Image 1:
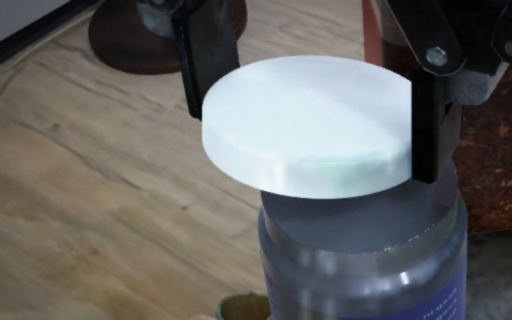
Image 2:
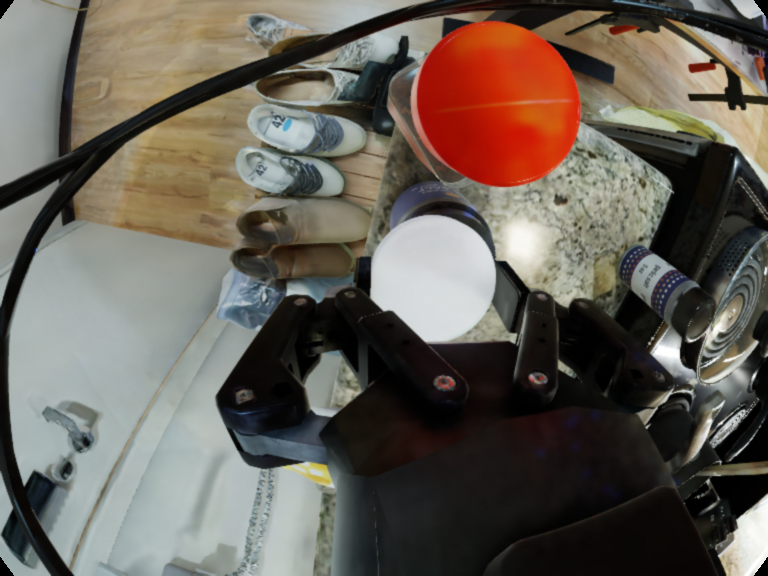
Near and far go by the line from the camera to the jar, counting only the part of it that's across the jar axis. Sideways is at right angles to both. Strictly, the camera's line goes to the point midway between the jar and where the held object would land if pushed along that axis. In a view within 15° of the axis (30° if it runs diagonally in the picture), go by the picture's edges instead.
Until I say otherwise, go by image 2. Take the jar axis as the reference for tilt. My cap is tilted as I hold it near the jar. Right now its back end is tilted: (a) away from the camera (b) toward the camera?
b

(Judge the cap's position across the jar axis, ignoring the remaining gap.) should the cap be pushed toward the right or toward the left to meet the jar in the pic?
toward the right

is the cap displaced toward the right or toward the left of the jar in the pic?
toward the left

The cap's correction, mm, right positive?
11.4 mm

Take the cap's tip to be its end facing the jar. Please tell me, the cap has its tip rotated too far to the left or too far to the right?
Too far to the left.

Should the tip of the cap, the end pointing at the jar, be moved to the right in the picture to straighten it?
Yes

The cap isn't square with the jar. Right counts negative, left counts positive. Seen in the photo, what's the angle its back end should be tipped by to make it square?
5.8°
